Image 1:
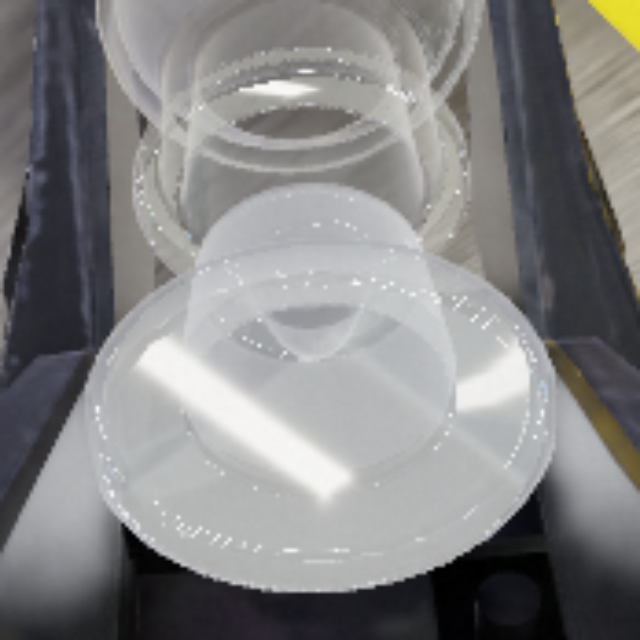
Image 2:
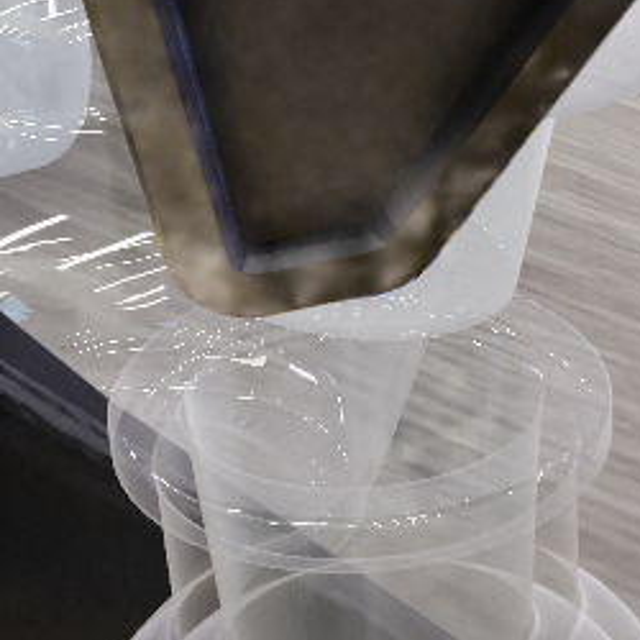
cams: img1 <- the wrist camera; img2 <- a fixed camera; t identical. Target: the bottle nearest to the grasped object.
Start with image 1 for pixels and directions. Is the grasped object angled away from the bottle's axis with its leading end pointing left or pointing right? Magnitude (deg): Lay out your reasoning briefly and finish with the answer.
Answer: Leading end at (310, 277)
20 mm back along its center line: (321, 430)
If it were straight, that would be at (323, 453)
The difference has a component of 0.5 px left
At about 12.22 px/mm, that's 0.5 / 12.22 = 0.0 mm
Its rear end leans asin(0.0 / 20) = 0° that way
Answer: 0 degrees
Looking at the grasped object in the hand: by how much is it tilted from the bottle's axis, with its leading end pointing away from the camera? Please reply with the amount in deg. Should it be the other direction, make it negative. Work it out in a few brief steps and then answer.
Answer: If it were straight, the grasped object would be seen about 47° from end-on
It's seen about 39° from end-on
Its rear end leans 47 - 39 = 8° toward the camera, so its leading end points away from the camera
Answer: 8
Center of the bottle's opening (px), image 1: (302, 202)
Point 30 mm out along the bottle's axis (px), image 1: (321, 455)
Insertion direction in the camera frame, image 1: [-0.09, -0.70, 0.70]
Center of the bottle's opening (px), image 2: (362, 385)
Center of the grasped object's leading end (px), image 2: (351, 257)
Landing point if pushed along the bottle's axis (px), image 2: (361, 386)
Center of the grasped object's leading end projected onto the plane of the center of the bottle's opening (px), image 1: (304, 203)
